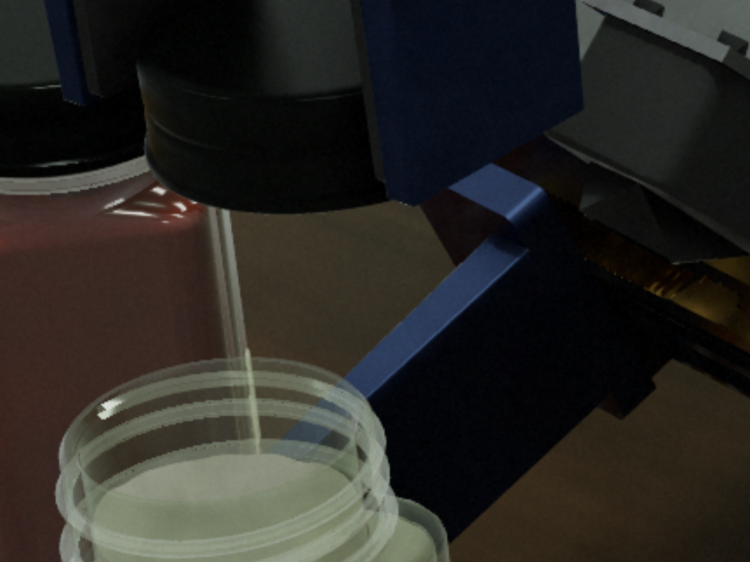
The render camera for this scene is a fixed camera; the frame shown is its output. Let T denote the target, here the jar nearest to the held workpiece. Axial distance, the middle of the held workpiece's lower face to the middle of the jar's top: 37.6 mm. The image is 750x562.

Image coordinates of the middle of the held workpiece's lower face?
(335, 131)

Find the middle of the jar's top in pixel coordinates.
(215, 429)

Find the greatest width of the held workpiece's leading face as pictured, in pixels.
382 px

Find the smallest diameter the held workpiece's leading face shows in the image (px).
156 px

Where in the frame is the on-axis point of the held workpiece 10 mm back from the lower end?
(322, 47)

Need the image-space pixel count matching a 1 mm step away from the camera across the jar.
4.2

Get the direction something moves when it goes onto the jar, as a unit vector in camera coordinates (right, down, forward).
[0.12, 0.89, 0.43]

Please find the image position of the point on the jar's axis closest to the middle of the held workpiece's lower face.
(173, 127)

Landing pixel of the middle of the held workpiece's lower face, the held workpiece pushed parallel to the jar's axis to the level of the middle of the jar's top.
(372, 436)

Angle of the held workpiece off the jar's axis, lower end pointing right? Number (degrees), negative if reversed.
1.3

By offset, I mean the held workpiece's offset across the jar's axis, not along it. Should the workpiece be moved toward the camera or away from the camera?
away from the camera

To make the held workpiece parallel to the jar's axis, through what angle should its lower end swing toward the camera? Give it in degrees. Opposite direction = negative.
-0.5

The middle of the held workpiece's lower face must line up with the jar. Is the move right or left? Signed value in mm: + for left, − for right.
17.4
